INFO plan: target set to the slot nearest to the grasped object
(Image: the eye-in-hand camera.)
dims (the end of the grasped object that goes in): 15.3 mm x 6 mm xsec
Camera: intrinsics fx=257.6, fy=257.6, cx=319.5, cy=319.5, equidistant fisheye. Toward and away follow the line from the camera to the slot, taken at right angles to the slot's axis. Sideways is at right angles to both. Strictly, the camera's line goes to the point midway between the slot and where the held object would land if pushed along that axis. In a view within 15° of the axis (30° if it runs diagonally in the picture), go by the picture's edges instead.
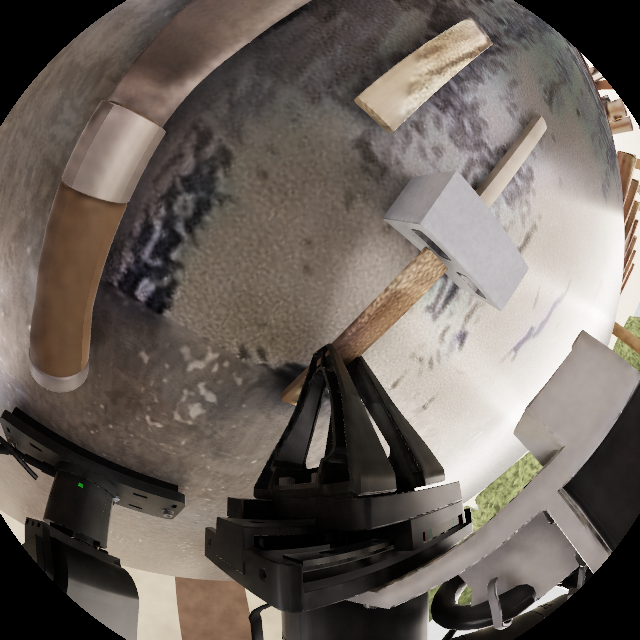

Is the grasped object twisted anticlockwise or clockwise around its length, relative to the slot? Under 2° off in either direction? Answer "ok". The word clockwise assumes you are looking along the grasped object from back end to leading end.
Clockwise
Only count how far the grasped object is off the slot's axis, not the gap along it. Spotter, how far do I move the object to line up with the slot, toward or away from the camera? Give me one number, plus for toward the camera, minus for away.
+4.6 mm
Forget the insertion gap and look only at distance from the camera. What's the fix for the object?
Move it toward the camera.
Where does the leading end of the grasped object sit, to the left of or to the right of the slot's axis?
Right
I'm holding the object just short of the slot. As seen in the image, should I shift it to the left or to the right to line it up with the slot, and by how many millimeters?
To the left, 5.0 mm
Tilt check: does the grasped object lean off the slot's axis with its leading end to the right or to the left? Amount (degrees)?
Right, 8°
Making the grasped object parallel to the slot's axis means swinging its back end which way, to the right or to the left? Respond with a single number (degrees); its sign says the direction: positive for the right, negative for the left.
8
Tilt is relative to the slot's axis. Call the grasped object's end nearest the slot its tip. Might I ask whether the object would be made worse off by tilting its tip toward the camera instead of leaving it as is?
Yes
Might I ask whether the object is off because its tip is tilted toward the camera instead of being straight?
Yes
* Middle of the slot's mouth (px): (432, 244)
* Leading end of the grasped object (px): (437, 257)
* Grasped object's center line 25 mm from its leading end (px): (399, 297)
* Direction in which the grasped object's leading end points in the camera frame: [0.60, -0.67, -0.45]
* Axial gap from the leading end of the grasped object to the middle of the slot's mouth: 2.3 mm
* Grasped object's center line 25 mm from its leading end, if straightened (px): (404, 303)
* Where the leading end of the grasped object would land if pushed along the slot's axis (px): (440, 253)
